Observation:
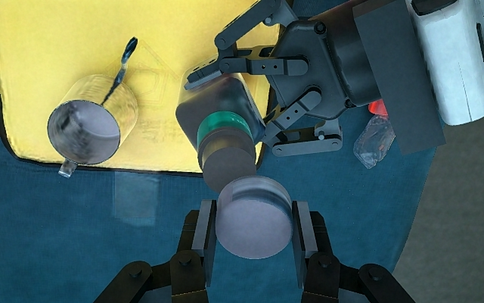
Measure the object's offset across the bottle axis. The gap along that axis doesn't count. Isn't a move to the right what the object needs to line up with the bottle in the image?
No
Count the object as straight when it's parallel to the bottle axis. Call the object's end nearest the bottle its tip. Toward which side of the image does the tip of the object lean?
Right
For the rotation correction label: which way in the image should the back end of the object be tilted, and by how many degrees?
Right, 8°
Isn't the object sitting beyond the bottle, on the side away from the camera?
Yes
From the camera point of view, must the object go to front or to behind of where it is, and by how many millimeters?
To front, 8.7 mm
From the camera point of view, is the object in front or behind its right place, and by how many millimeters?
Behind, 8.7 mm
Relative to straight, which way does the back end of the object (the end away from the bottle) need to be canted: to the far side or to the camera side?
Camera side
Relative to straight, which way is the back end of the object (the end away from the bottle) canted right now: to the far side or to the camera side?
Far side
